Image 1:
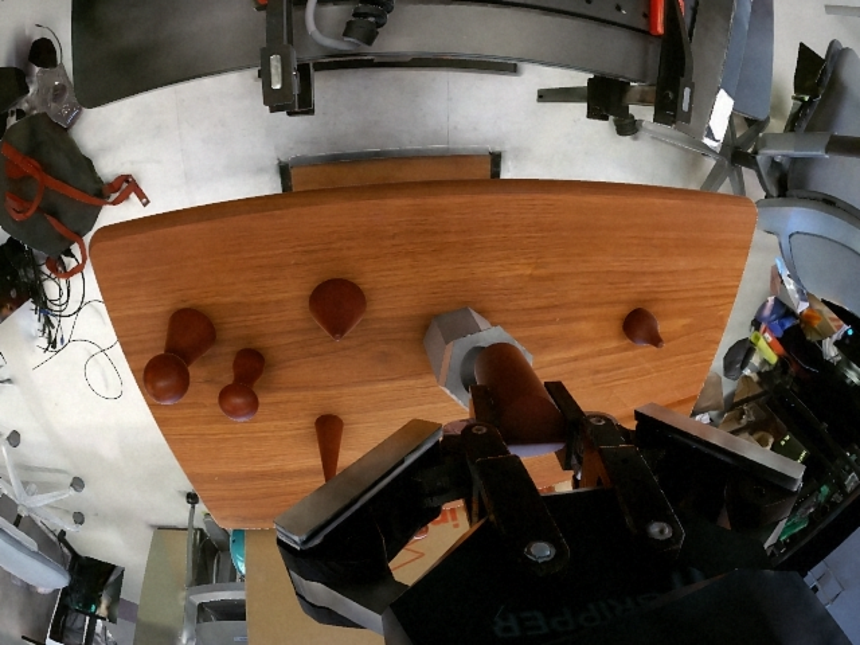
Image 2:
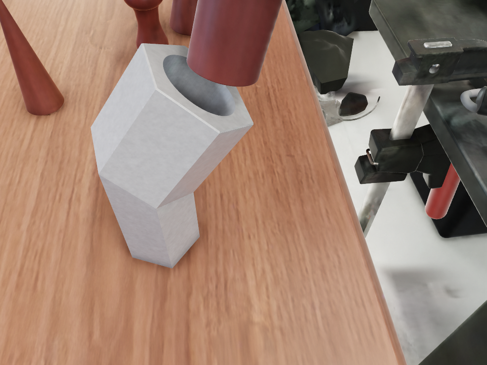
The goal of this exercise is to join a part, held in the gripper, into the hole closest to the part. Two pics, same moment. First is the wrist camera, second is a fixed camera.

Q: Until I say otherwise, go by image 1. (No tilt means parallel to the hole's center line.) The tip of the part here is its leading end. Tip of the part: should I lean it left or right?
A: Left.

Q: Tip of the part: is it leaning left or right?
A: Right.

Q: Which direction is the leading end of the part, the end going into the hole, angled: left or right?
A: right

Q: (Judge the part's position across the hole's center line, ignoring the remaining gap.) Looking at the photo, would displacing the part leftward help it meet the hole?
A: Yes

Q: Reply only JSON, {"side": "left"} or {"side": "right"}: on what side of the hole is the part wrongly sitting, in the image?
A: {"side": "right"}

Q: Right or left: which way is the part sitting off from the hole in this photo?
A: right

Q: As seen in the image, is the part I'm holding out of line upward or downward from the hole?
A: upward

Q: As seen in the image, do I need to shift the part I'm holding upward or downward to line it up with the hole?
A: downward

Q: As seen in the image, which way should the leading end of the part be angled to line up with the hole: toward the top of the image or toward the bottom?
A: bottom

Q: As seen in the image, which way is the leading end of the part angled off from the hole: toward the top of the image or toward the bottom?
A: top
